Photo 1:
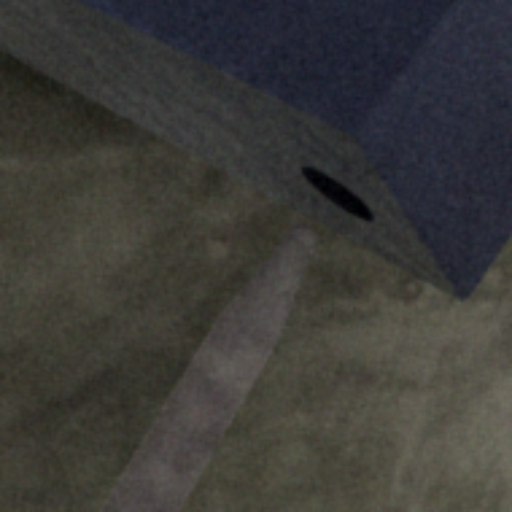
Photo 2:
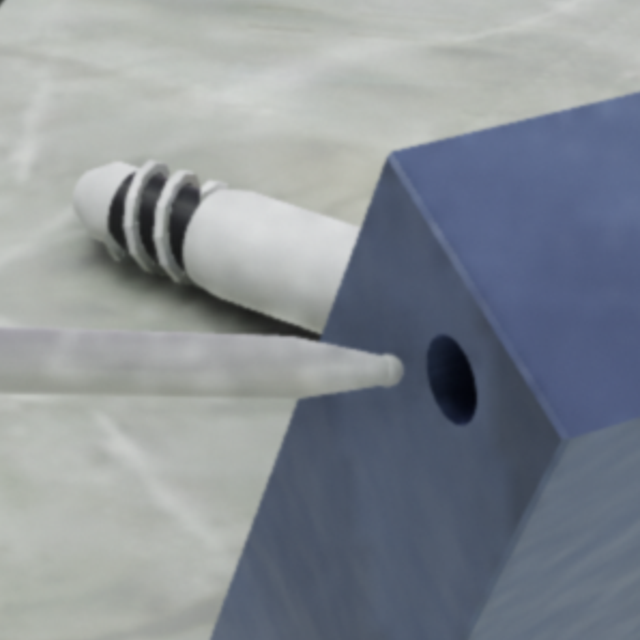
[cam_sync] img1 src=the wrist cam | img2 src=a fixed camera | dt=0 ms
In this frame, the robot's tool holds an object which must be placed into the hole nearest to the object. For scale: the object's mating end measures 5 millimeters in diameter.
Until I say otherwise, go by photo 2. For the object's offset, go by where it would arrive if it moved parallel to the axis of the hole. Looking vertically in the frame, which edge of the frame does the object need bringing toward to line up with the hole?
The bottom edge
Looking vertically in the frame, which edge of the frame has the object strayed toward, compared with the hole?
The top edge
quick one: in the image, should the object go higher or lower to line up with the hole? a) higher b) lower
b
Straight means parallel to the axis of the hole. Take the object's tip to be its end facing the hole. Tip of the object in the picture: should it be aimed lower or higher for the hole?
higher
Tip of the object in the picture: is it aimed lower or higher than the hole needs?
lower
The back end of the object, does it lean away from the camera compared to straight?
No
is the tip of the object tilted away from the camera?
yes
